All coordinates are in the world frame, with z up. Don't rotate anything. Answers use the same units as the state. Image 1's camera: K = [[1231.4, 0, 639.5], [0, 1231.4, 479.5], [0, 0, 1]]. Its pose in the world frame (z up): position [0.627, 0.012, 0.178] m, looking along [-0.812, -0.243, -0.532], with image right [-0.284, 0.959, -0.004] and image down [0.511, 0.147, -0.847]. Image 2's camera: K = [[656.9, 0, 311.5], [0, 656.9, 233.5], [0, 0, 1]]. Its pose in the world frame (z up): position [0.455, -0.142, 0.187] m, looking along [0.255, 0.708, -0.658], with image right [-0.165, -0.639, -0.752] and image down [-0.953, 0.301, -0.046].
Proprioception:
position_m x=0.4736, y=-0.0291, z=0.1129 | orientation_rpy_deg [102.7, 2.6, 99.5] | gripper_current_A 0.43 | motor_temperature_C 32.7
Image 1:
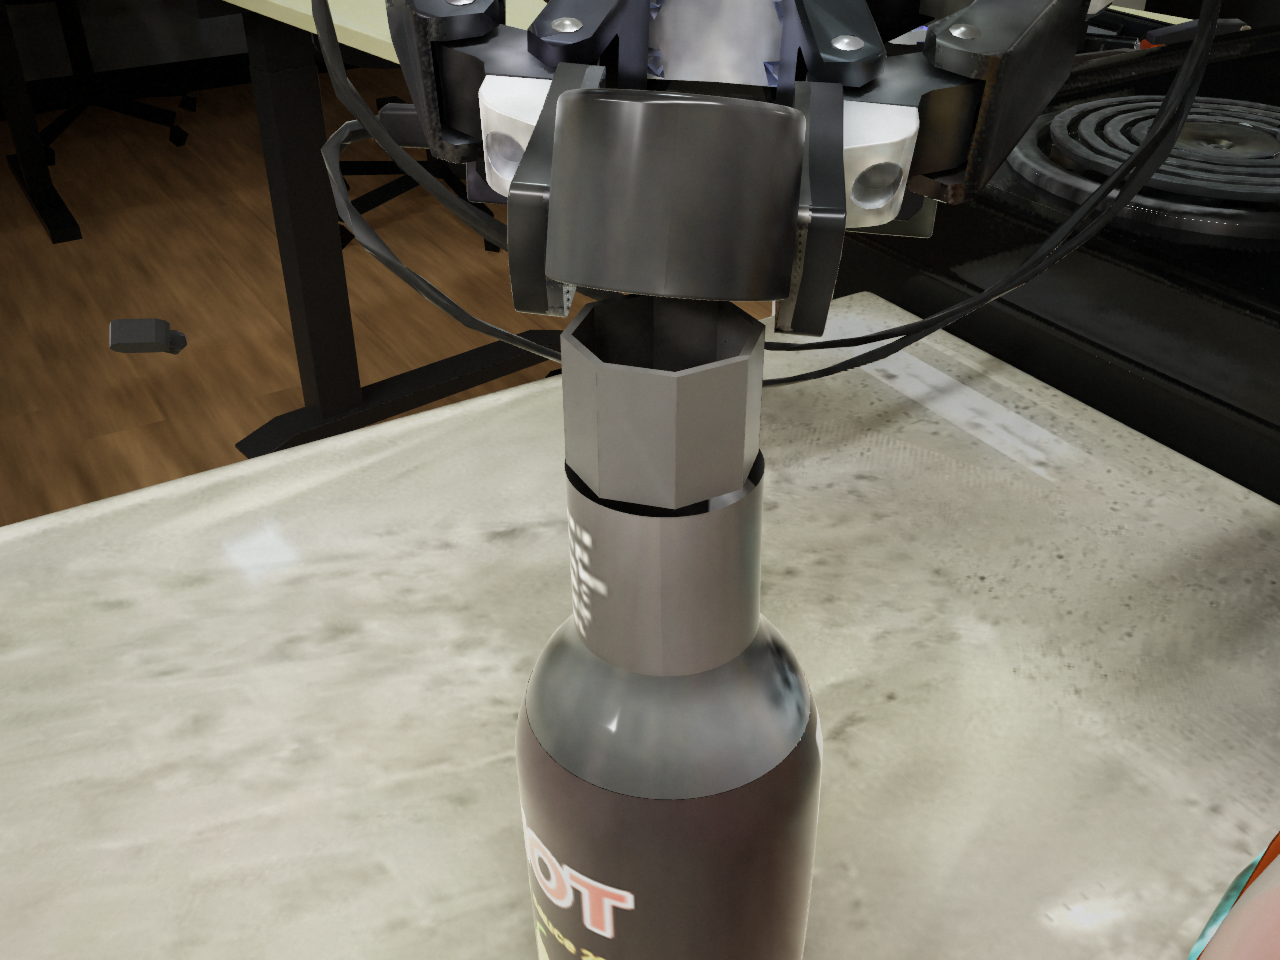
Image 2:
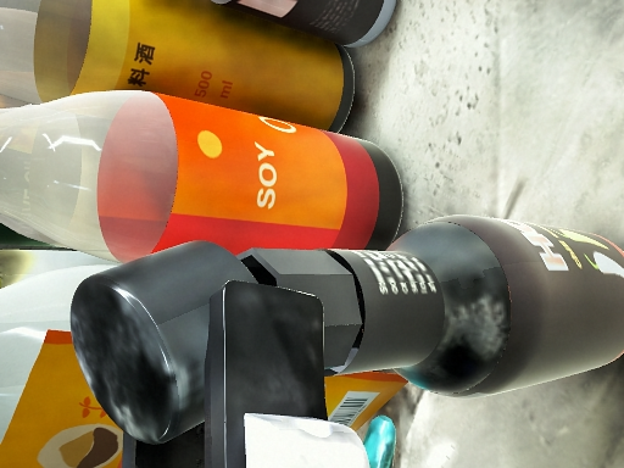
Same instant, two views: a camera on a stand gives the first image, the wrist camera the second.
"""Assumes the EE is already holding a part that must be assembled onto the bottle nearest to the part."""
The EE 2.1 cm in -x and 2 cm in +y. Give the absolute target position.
x=0.4526, y=-0.0091, z=0.1129
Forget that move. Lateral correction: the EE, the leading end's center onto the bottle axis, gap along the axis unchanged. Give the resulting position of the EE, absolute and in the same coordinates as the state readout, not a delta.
x=0.4737, y=-0.0295, z=0.1129
